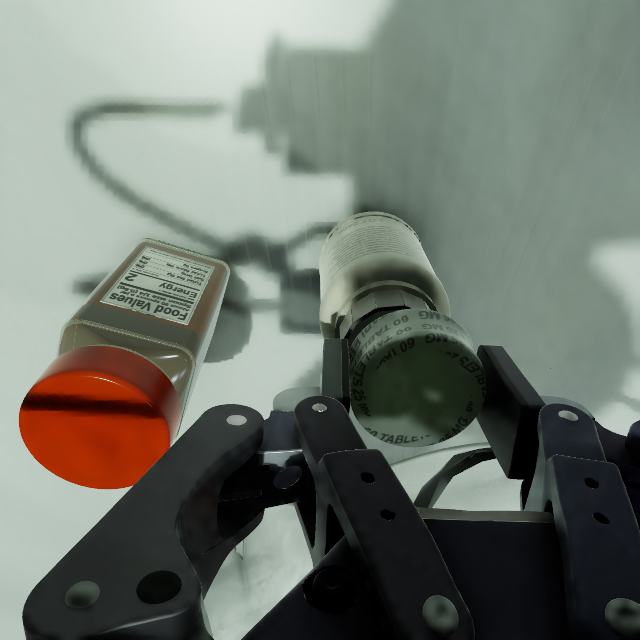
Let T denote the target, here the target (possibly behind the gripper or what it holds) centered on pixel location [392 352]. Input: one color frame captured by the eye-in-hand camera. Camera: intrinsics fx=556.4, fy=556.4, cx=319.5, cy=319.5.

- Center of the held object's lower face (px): [410, 366]
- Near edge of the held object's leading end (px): [396, 310]
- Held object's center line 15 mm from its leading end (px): [418, 395]
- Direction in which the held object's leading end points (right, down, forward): [0.00, -0.46, 0.89]
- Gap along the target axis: 10.4 mm
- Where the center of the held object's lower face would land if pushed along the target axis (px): [405, 349]
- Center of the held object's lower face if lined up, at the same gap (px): [396, 369]
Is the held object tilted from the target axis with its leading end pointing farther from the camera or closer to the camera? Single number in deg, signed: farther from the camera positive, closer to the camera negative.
0
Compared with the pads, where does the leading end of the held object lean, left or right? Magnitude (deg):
0°
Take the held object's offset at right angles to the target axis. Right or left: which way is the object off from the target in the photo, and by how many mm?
Right, 4.3 mm
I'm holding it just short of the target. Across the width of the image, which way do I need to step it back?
To the left.
